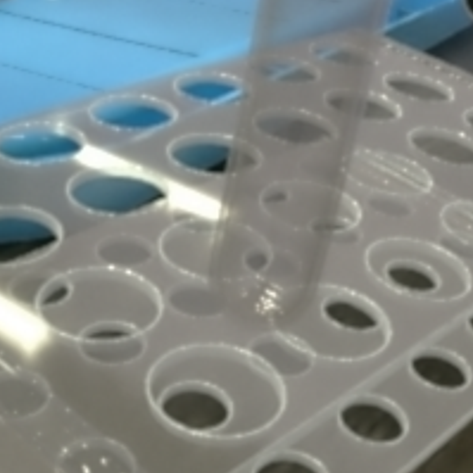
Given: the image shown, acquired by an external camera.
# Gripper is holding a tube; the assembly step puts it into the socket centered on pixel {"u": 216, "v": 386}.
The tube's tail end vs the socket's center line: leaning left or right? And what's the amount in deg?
Right, 2.7°

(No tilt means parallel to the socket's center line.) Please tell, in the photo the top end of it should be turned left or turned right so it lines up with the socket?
left

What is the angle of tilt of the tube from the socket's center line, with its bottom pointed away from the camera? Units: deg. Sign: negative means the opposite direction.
-5.3

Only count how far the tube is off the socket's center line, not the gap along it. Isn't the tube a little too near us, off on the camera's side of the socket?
No

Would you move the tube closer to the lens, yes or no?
Yes

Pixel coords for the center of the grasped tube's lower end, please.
[253, 322]

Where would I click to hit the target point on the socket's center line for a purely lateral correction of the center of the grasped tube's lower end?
[219, 370]
